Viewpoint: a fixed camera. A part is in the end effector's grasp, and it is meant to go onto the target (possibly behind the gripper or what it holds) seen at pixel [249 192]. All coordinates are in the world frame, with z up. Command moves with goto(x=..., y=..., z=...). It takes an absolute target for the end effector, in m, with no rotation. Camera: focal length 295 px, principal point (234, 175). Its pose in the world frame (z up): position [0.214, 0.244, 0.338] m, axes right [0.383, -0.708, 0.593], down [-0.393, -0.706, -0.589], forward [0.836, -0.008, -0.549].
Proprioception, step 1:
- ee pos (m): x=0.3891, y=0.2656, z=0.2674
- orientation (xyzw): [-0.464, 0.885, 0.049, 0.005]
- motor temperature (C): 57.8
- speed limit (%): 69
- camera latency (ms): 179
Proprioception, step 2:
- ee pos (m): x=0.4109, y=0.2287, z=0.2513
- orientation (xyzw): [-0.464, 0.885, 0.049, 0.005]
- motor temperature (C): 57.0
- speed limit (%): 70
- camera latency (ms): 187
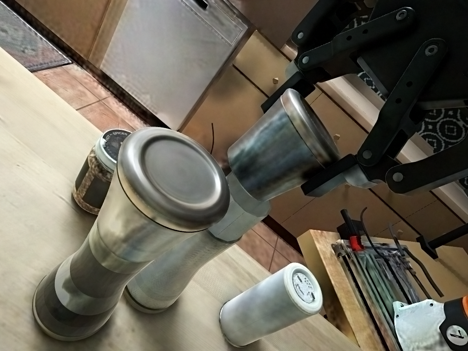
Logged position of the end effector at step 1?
x=0.3891, y=0.2656, z=0.2674
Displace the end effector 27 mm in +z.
goto(x=0.4109, y=0.2287, z=0.2783)
